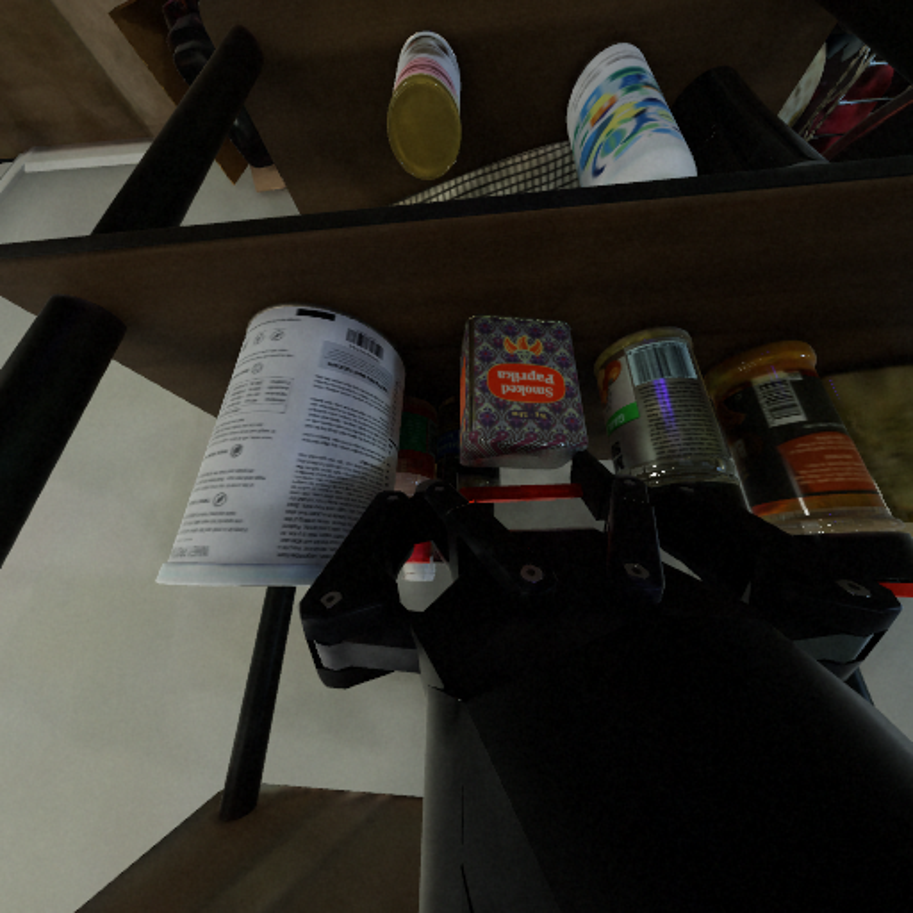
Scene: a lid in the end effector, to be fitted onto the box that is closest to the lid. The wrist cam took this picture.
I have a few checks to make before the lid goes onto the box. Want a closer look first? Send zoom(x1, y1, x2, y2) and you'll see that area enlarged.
zoom(430, 320, 700, 590)
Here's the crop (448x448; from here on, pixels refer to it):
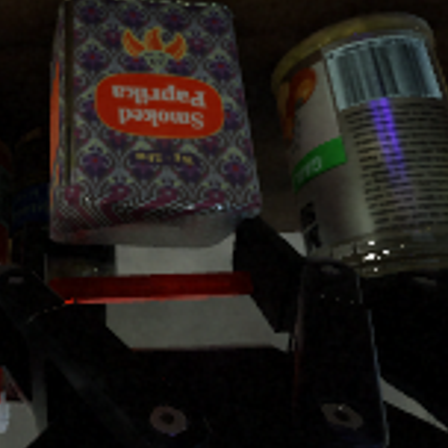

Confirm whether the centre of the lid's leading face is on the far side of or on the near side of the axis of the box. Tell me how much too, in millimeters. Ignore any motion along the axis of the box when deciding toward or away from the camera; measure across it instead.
Can't tell exactly from this view: somewhere between 1.0 mm to the near side and 11.0 mm to the far side. I'd look again from closer, or from another side.

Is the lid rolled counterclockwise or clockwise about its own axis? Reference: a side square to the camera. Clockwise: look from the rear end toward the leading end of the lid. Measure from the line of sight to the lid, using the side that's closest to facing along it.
Clockwise

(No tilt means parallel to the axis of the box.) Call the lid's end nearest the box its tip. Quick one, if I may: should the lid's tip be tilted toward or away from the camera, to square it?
Away

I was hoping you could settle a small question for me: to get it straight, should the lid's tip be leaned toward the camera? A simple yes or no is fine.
No
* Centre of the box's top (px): [147, 225]
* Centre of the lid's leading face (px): [138, 279]
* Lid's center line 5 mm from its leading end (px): [139, 294]
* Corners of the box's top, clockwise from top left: [60, 193], [272, 201], [214, 249], [48, 243]
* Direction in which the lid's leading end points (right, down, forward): [-0.04, -0.98, 0.19]
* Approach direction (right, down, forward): [0.01, -0.93, 0.36]
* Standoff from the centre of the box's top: 16.6 mm
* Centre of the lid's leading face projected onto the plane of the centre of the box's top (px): [136, 233]
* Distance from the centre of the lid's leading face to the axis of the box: 8.9 mm
